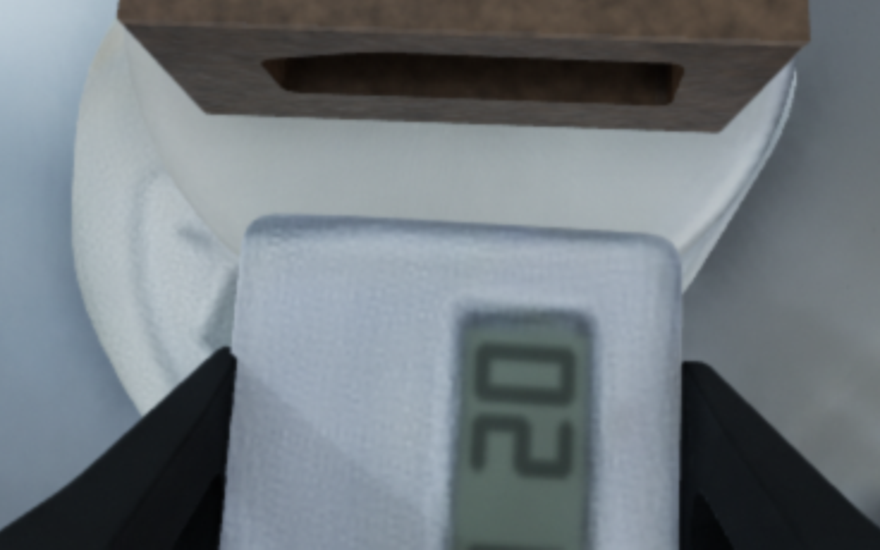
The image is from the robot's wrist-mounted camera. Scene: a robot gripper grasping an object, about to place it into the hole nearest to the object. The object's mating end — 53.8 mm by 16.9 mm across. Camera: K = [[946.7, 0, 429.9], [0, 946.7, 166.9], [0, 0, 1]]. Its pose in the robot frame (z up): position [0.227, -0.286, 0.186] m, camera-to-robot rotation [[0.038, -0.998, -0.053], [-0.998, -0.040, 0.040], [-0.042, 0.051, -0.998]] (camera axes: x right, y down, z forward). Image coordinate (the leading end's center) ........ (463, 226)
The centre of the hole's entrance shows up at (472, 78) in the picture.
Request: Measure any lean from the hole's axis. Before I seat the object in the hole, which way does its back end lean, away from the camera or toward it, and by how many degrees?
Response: Away from the camera, by 3 degrees.
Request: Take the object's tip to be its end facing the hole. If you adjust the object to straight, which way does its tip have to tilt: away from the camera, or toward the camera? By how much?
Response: Away from the camera, 3 degrees
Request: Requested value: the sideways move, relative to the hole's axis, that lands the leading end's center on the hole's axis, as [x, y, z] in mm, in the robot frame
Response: [-0.5, -0.4, -1.5]
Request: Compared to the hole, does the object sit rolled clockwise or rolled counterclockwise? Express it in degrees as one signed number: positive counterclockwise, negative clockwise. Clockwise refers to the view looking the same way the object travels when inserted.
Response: -1
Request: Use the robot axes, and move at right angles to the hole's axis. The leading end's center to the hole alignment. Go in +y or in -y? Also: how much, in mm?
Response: -y, 0.4 mm
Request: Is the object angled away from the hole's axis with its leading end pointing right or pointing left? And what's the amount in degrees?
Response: right, 1°
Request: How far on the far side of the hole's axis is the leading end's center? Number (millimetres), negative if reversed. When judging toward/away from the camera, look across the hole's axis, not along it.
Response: -1.6
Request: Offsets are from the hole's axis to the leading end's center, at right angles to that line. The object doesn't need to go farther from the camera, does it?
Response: Yes, it does.
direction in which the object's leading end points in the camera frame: [0.06, -0.98, 0.17]
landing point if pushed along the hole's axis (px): (469, 74)
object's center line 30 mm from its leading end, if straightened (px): (453, 480)
